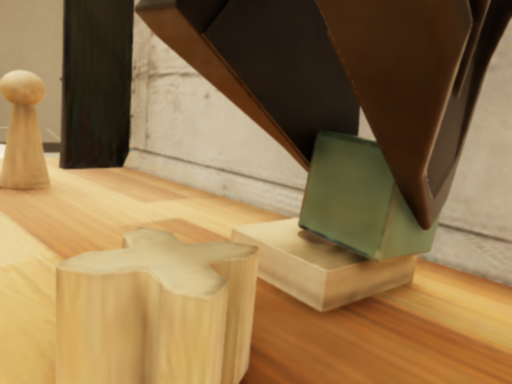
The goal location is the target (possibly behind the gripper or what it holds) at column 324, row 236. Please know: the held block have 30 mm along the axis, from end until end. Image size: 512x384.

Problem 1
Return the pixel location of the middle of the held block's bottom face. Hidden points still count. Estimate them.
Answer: (363, 240)
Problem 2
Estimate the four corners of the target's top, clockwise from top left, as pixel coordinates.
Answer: (230, 226), (320, 214), (420, 246), (329, 271)
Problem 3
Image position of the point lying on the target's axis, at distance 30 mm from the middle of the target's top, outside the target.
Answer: (335, 143)
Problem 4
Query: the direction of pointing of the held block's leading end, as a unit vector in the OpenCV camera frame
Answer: [-0.18, 0.97, 0.19]
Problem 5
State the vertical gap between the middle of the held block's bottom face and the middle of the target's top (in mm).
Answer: 2.4
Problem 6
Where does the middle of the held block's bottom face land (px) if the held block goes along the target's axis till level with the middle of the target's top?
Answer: (361, 248)
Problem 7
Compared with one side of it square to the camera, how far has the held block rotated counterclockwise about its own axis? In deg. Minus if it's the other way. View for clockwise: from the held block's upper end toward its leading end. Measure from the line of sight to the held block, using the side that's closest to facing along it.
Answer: -31
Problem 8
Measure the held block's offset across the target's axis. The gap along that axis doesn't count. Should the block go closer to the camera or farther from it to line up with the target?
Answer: Farther
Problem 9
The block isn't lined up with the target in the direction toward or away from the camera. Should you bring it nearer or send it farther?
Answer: Farther
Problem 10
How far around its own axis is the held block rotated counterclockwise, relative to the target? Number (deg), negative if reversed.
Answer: 2
